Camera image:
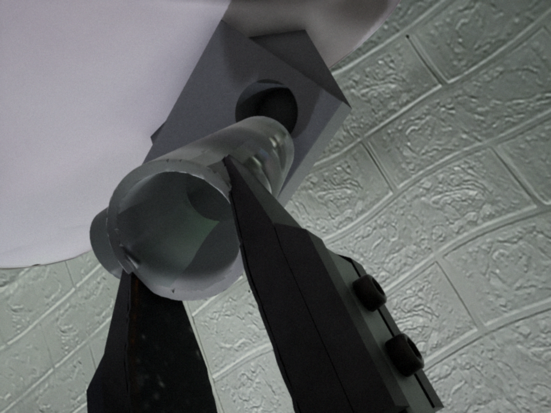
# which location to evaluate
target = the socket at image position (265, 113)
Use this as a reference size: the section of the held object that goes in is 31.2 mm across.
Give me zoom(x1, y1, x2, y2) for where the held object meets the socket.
zoom(10, 0, 350, 340)
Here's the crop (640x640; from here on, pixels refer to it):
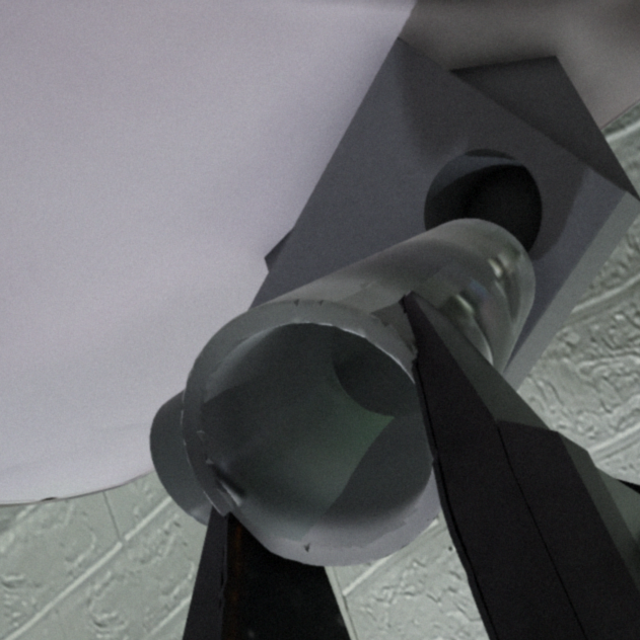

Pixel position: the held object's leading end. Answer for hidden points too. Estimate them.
(470, 284)

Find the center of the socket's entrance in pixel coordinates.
(481, 213)

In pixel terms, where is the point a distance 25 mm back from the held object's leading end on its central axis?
(452, 303)

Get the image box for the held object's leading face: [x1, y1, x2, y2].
[407, 218, 535, 347]

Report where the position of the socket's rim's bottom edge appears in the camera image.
(471, 275)

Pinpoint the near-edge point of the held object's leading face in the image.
(535, 293)

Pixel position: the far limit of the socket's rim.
(424, 204)

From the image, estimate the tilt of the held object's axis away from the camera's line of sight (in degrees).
13

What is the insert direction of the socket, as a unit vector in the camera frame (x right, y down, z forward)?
[0.31, -0.12, 0.94]

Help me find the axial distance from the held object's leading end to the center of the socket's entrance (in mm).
18.5

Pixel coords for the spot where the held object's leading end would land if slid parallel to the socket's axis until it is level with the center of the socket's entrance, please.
(495, 285)

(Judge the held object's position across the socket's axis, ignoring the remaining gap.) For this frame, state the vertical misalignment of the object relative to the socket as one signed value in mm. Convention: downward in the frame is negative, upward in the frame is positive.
-17.7 mm

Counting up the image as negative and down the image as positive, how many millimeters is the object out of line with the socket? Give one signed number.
+17.7 mm

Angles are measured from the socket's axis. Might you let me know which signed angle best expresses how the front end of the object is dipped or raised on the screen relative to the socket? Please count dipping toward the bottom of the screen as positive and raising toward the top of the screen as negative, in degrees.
-8°

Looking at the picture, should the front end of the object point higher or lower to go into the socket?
lower

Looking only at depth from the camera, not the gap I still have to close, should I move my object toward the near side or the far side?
Toward the far side.

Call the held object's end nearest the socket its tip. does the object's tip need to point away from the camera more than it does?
no

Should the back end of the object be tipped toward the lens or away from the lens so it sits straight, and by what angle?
Away from the lens, 13°
